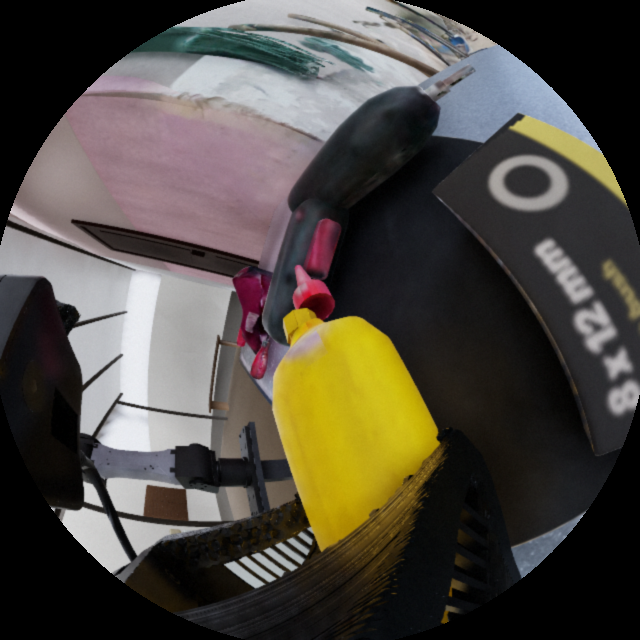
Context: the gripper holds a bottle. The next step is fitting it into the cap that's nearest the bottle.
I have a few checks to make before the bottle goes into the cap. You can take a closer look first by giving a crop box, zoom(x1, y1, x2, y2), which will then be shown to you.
zoom(220, 280, 380, 440)
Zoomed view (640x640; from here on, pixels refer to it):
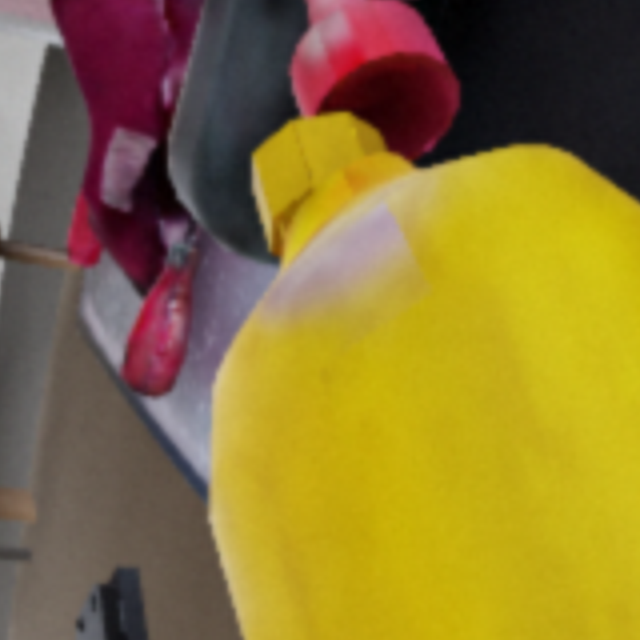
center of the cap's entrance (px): (386, 116)
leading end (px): (315, 159)
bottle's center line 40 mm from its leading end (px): (437, 497)
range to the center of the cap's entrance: 10.9 cm
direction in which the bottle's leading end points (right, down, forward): [-0.32, -0.75, 0.58]
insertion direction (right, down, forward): [-0.31, -0.70, 0.64]
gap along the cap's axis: 7 mm
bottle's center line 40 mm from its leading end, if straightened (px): (435, 488)
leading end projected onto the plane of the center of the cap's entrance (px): (299, 114)
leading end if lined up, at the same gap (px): (405, 159)
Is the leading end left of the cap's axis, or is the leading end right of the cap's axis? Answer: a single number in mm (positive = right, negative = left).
-9
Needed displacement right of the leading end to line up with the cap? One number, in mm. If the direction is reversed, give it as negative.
+9
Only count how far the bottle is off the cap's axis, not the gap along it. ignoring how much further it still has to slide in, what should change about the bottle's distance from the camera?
make it farther
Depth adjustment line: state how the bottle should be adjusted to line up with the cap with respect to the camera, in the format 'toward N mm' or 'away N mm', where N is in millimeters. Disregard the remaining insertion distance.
away 6 mm
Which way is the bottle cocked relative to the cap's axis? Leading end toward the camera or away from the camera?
toward
